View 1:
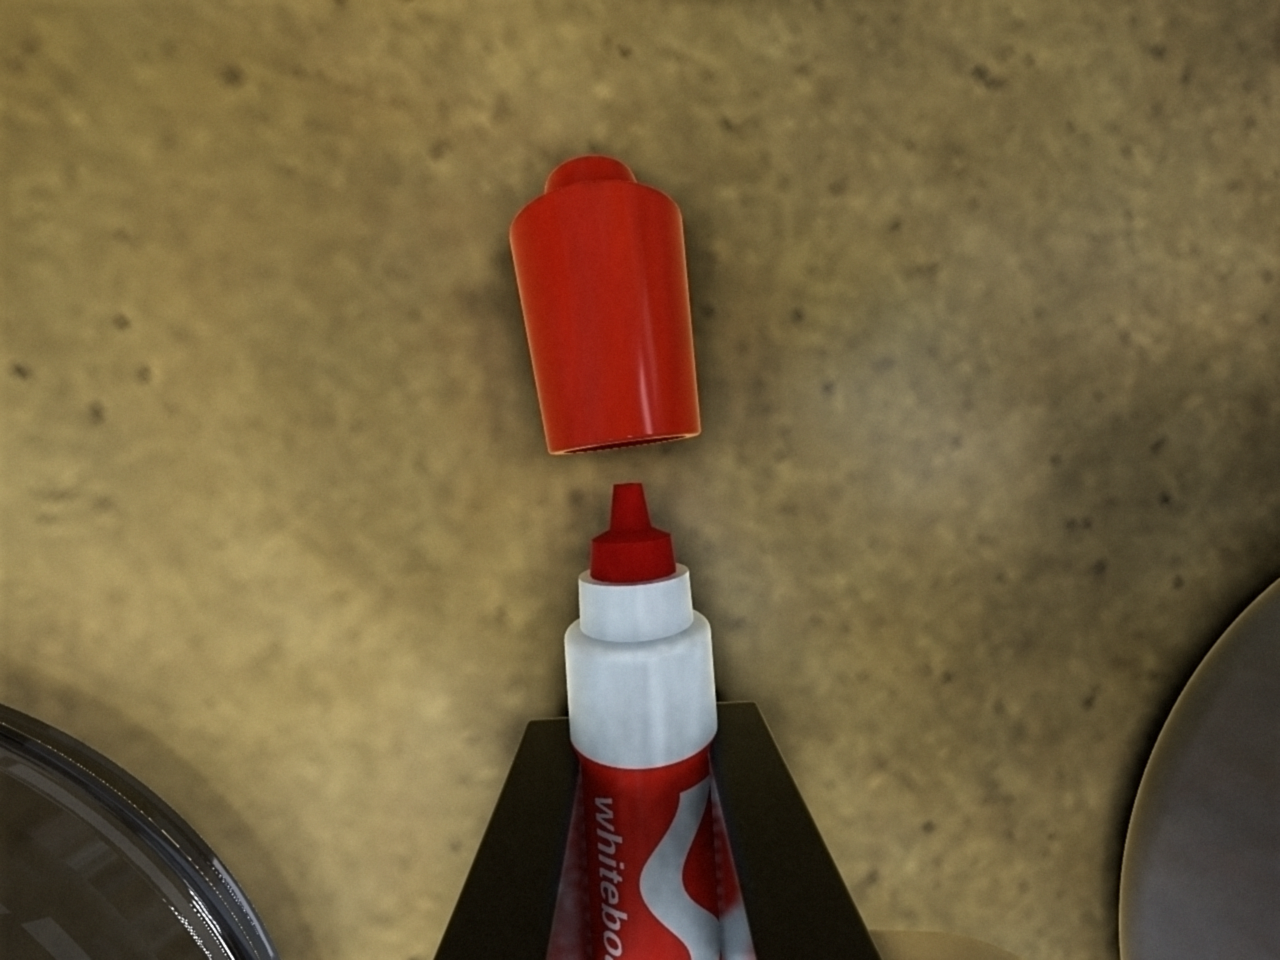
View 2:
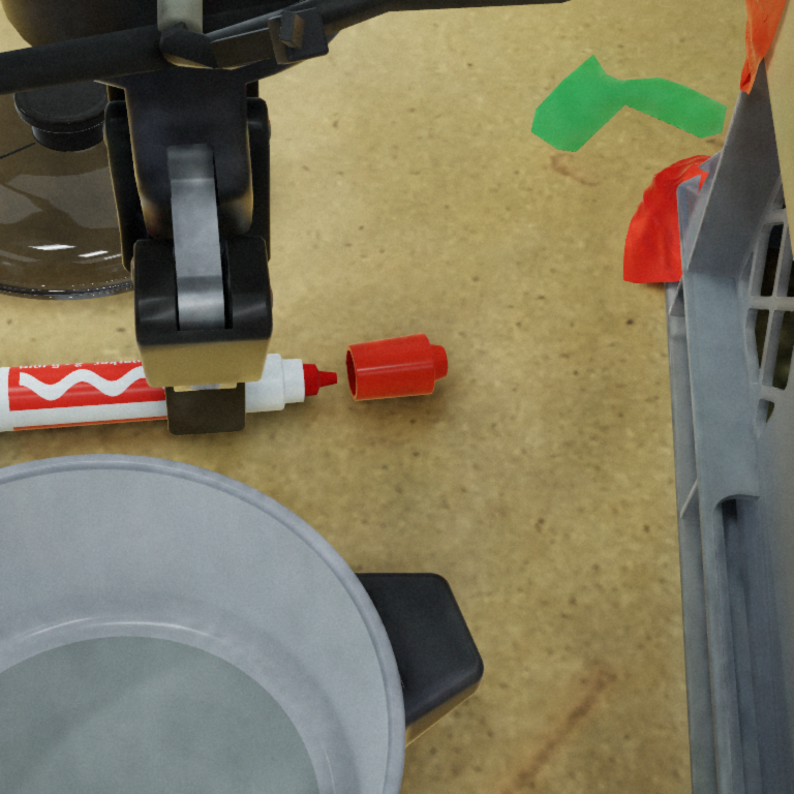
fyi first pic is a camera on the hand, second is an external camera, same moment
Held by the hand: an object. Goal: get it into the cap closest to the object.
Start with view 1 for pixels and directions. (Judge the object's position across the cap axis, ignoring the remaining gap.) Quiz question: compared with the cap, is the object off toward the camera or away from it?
Away from it
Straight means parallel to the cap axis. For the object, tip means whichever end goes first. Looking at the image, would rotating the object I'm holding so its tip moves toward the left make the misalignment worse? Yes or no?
No
